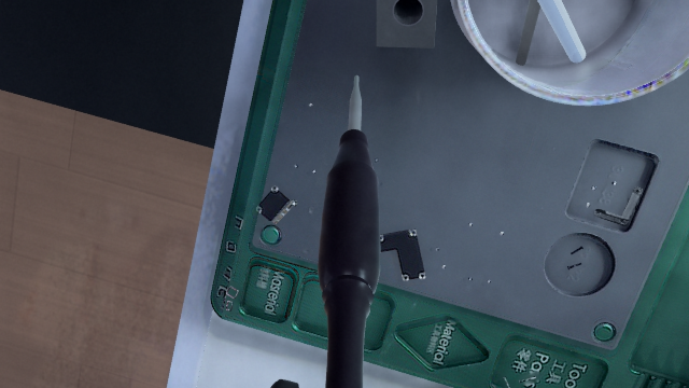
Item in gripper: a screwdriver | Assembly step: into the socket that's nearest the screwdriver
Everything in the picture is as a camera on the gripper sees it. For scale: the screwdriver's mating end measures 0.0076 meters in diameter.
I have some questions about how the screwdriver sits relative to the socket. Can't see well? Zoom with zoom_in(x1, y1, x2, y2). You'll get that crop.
zoom_in(290, 0, 480, 190)
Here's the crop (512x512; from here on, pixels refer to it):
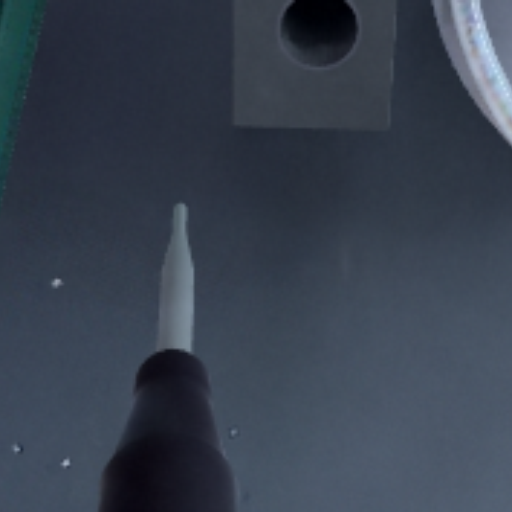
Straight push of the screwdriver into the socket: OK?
Not yet. Swing the screwdriver's tail end 5 degrees left, pivoting on its leading end. Shift the screwdriver 12 mm right and 18 mm towards the camera. Then slide it straight in.
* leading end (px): (180, 204)
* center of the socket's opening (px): (318, 29)
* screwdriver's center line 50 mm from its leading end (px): (169, 475)
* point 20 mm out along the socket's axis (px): (311, 103)
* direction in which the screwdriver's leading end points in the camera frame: [0.03, -0.62, 0.78]
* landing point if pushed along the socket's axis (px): (190, 160)
